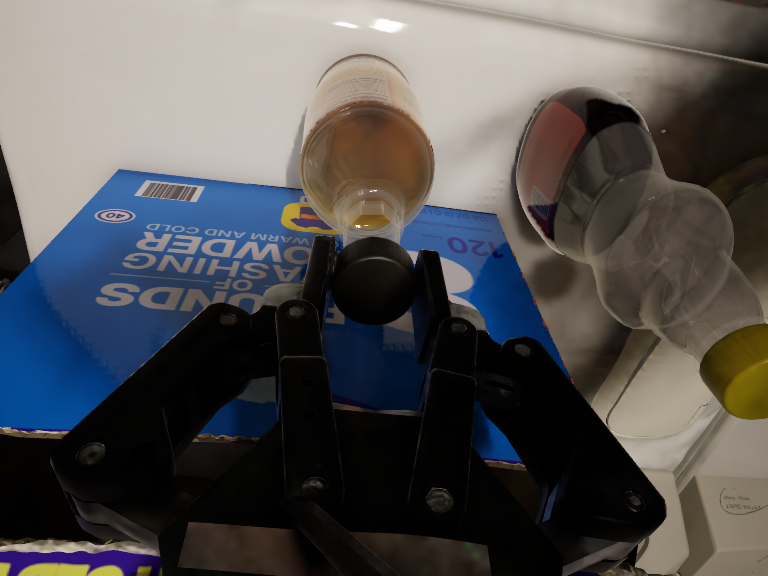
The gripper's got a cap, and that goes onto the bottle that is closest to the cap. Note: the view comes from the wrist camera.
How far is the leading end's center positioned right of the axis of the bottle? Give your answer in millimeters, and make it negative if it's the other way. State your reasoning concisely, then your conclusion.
Leading end at (373, 273), bottle at (371, 237)
Gap along the axis ≈ 26.4 mm
Pushed straight on, it lands at (371, 237)
Its miss has a component of 0.5 px left
Scale that way ≈ 2.48 px/mm
Offset = 0.5 / 2.48 = 0.2 mm
Final answer: -0.2
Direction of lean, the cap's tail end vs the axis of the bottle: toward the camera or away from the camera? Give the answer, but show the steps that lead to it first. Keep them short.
Leading end at (373, 273)
10 mm back along its center line: (374, 287)
If it were straight, that would be at (374, 289)
The difference has a component of 1.5 px toward the camera
At about 2.36 px/mm, that's 1.5 / 2.36 = 0.6 mm
Its tail end leans asin(0.6 / 10) = 3° that way, so its leading end points away from the camera
Final answer: Toward
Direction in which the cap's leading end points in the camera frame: [-0.04, -0.52, 0.85]
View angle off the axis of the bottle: 29 degrees
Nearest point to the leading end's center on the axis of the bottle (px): (373, 273)
